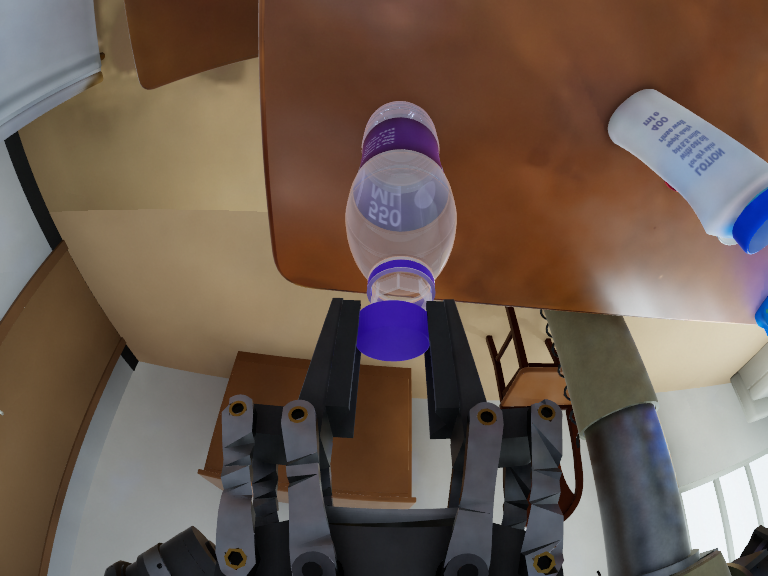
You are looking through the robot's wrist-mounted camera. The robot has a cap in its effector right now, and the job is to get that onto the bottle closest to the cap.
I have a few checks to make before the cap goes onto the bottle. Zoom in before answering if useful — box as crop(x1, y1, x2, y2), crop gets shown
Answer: crop(340, 250, 480, 390)
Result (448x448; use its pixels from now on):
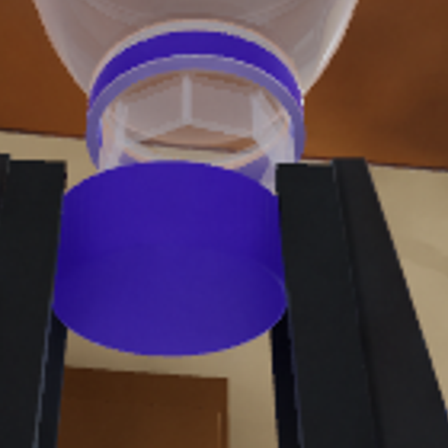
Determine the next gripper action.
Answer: Tilt the cap's back end 6.3° towards the camera, pivoting on its leading end. Shift the cap 3.4 mm right and 3.6 mm towards the camera. Then push it straight on.
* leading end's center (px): (169, 230)
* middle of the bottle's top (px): (195, 187)
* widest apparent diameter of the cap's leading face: 240 px
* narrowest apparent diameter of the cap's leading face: 131 px
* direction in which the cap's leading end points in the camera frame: [0.02, -0.78, 0.62]
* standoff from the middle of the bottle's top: 4.7 mm
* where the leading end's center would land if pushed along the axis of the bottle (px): (170, 204)
